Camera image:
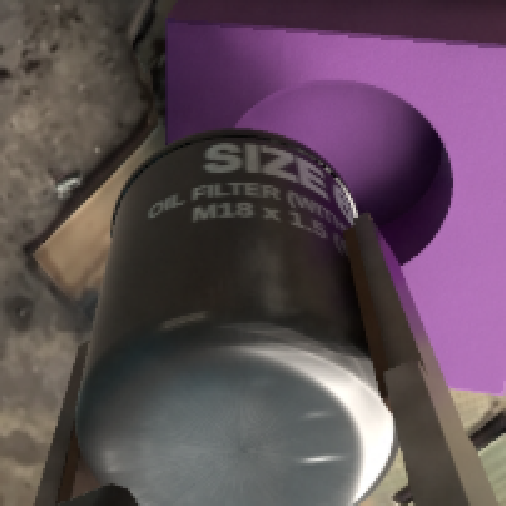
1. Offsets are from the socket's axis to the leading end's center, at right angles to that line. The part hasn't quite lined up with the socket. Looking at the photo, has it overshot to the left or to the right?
It has overshot to the left.
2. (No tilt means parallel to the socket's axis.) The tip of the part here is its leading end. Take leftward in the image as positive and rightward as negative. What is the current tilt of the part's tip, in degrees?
9°
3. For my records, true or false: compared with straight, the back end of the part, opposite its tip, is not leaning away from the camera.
False
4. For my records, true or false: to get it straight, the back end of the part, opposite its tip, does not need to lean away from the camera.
True
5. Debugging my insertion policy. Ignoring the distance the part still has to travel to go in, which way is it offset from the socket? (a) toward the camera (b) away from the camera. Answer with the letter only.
b
